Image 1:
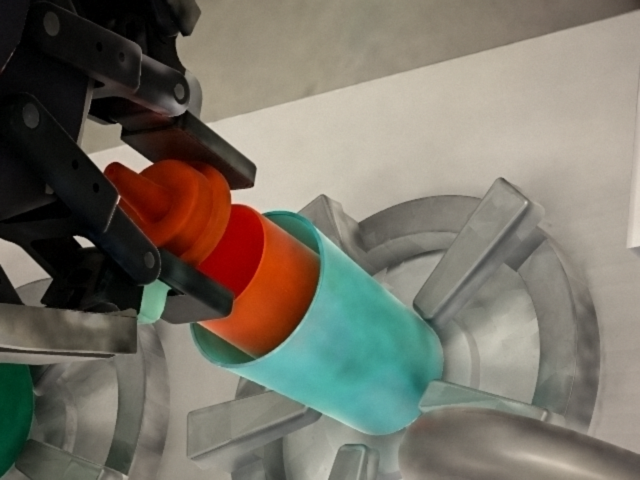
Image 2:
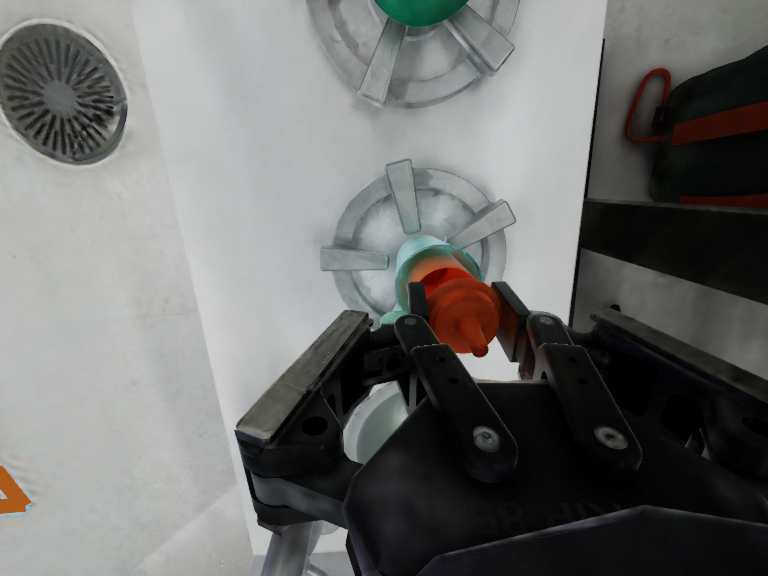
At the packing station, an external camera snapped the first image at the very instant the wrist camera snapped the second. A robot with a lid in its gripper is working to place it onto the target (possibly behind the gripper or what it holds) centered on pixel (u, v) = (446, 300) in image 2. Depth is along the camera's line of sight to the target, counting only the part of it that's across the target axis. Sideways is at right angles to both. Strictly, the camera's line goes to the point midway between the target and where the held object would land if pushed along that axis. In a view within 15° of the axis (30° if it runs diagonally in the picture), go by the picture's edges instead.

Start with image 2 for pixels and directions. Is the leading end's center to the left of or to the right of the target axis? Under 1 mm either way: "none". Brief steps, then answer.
Leading end at (460, 314), target at (446, 300)
Gap along the axis ≈ 17.7 mm
Pushed straight on, it lands at (452, 301)
Its miss has a component of 4.9 px to the right
Scale that way ≈ 2.02 px/mm
Offset = 4.9 / 2.02 = 2.4 mm
So: right

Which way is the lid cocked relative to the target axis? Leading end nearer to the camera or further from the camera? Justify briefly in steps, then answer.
If it were straight, the lid would be seen about 26° from end-on
It's seen about 30° from end-on
Its back end leans 30 - 26 = 4° further from the camera, so its leading end points nearer to the camera
So: nearer

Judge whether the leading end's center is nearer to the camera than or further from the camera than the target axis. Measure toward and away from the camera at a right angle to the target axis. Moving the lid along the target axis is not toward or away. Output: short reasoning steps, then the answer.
Image 2: leading end at (460, 314), target at (446, 300)
Image 1: leading end at (178, 222), target at (215, 259)
Let g be the gap along the axis, d the offset away from image 2's camera, and s the offset to the right in image 2
s ≈ 2.4 mm
In image 2 it looks 8.6 mm out along the axis: 0.38 g + 0.92 d - 0.02 s = 8.6
In image 1 it looks 14.1 mm out along the axis: 0.76 g - 0.31 d + 0.57 s = 14.1
Solving: g = 17.6 mm, d = 2.1 mm
So: further

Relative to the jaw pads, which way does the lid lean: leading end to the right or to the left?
left
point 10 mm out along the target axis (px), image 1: (192, 244)
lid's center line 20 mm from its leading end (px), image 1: (134, 188)
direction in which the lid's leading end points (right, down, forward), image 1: [0.53, 0.44, 0.72]
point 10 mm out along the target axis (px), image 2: (450, 307)
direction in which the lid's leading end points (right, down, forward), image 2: [-0.04, -0.38, 0.93]
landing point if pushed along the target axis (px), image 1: (219, 249)
